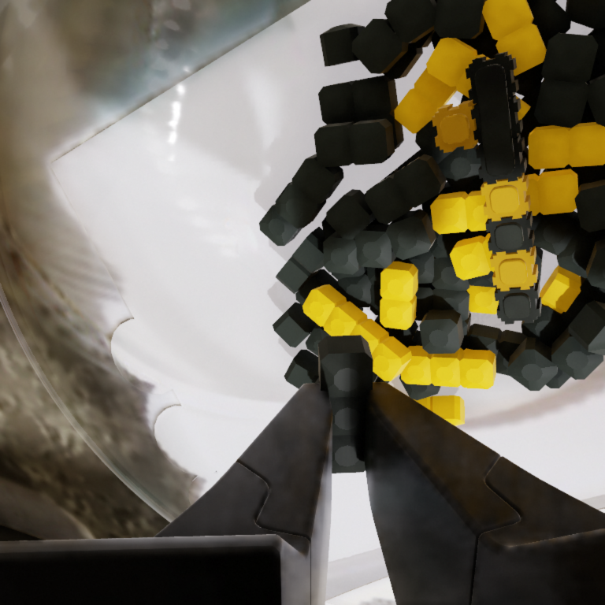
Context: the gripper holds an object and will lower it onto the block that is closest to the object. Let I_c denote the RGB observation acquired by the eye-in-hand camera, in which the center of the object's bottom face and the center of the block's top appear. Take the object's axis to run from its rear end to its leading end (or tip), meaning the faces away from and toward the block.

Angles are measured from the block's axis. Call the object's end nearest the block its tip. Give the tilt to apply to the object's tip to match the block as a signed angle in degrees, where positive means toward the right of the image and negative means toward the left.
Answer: +22.8°

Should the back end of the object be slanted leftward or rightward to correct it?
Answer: It should be slanted leftward.

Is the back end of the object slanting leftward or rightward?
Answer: It slants rightward.

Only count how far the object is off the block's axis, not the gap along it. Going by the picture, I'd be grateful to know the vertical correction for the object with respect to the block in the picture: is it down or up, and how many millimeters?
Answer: Up, 2.2 mm
